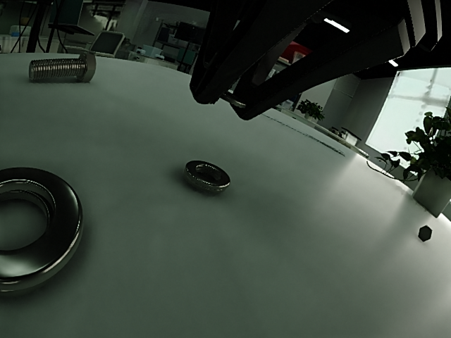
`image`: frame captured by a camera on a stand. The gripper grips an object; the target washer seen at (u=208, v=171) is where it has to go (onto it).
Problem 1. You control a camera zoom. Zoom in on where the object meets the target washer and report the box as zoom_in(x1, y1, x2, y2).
zoom_in(160, 60, 350, 250)
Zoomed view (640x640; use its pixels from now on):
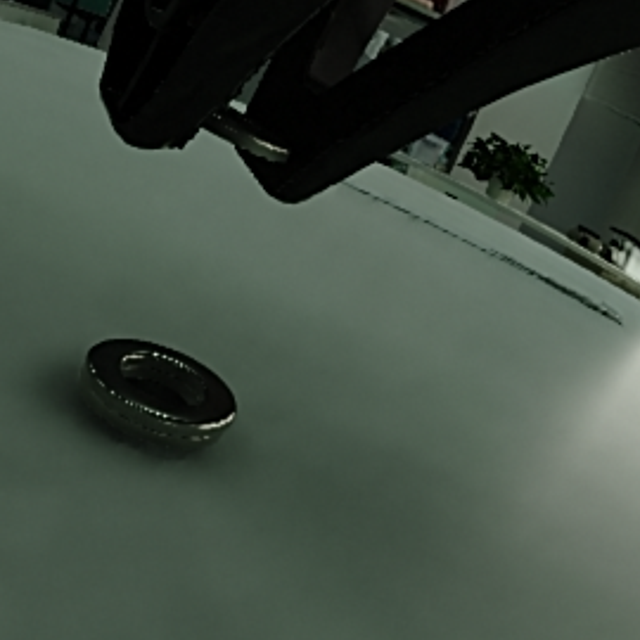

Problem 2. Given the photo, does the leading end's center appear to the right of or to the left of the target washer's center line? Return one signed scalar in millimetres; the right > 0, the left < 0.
-5.8

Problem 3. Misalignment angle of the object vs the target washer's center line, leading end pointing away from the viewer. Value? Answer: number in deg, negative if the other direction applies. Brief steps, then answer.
If it were straight, the object would be seen about 85° from end-on
It's seen about 83° from end-on
Its tail end leans 85 - 83 = 2° toward the viewer, so its leading end points away from the viewer
Answer: 2

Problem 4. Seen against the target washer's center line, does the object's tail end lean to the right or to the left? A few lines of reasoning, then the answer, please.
Leading end at [214, 123]
10 mm back along its center line: [254, 52]
If it were straight, that would be at [245, 48]
The difference has a component of 10.1 px to the right
At about 8.39 px/mm, that's 10.1 / 8.39 = 1.2 mm
Its tail end leans asin(1.2 / 10) = 7° that way, so its leading end points to the left
Answer: Right

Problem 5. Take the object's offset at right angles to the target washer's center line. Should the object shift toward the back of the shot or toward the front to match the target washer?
Toward the front

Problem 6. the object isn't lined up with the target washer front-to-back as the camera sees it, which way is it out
back, away from the camera

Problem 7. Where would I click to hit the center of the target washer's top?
[164, 377]

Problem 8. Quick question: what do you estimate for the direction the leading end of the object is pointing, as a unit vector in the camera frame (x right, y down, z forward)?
[-0.48, 0.78, 0.41]

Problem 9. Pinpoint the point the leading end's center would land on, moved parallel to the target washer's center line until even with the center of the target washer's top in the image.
[132, 332]
